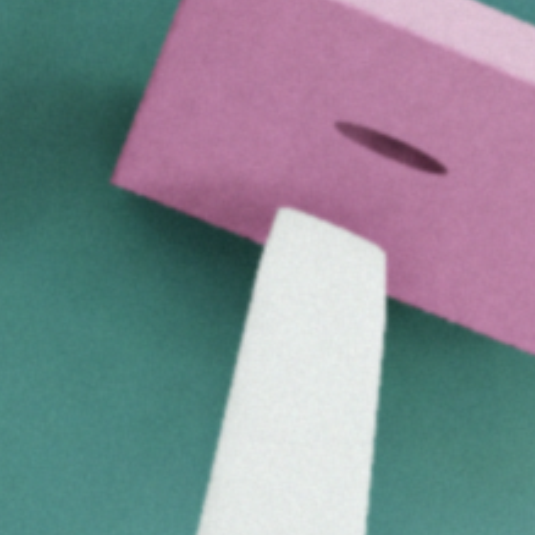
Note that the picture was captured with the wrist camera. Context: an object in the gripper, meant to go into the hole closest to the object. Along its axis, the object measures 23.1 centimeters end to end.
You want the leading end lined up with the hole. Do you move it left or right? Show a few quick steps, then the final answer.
Leading end at (332, 227), hole at (391, 148)
Gap along the axis ≈ 14.9 mm
Pushed straight in, it lands at (339, 185)
Its miss has a component of 47.2 px left
Scale that way ≈ 6.7 px/mm
Offset = 47.2 / 6.7 = 7.0 mm
=> Right

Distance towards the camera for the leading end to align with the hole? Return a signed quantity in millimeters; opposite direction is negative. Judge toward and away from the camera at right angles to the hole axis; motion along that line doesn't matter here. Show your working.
Leading end at (332, 227), hole at (391, 148)
Gap along the axis ≈ 14.9 mm
Pushed straight in, it lands at (339, 185)
Its miss has a component of 42.9 px away from the camera
Scale that way ≈ 6.18 px/mm
Offset = 42.9 / 6.18 = 6.9 mm
=> 6.9

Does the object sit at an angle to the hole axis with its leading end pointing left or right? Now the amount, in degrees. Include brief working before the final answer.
Leading end at (332, 227)
50 mm back along its center line: (306, 403)
If it were straight, that would be at (303, 412)
The difference has a component of 1.4 px right
At about 8.69 px/mm, that's 1.4 / 8.69 = 0.2 mm
Its rear end leans asin(0.2 / 50) = 0° that way
=> 0°

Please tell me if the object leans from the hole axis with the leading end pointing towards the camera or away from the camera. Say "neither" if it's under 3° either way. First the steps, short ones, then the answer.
If it were straight, the object would be seen about 25° from end-on
It's seen about 24° from end-on
Its rear end leans 25 - 24 = 1° towards the camera, so its leading end points away from the camera
=> neither
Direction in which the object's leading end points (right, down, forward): [0.07, -0.44, 0.89]
